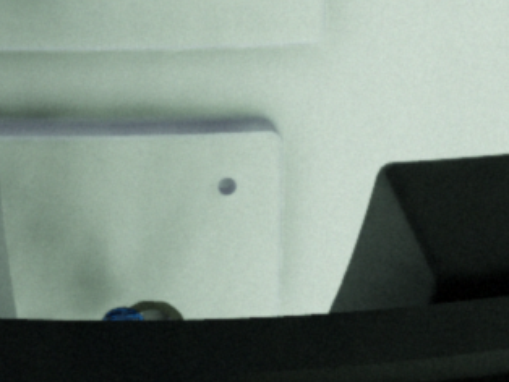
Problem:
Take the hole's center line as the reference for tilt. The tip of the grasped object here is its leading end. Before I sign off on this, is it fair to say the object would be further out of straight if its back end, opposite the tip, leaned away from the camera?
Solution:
No
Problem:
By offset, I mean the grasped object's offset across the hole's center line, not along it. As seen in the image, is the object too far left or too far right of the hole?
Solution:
Too far left
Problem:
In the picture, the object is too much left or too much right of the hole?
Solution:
Too much left
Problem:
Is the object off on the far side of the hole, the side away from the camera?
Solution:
No
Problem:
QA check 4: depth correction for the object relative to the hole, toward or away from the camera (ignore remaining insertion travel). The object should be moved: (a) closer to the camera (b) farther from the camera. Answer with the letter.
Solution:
b
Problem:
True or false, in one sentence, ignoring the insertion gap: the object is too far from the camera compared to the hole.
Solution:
False, it is not too far from the camera.
